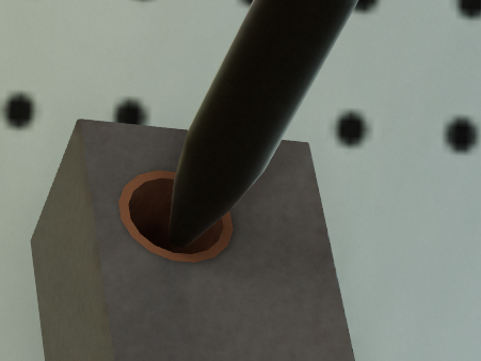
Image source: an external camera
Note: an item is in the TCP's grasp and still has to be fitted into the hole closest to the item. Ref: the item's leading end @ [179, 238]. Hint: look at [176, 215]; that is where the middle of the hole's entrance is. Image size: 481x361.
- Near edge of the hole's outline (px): [161, 248]
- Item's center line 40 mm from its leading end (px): [289, 27]
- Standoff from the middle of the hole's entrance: 1.2 mm
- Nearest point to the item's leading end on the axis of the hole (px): [178, 209]

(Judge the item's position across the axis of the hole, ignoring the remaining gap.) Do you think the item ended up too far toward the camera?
Yes

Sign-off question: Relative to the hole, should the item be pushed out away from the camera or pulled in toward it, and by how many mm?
Out away from the camera, 4.8 mm

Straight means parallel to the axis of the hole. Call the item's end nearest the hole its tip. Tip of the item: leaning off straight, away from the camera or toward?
Toward

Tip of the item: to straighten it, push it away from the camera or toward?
Away

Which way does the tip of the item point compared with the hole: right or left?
Left

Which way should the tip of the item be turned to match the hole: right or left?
Right
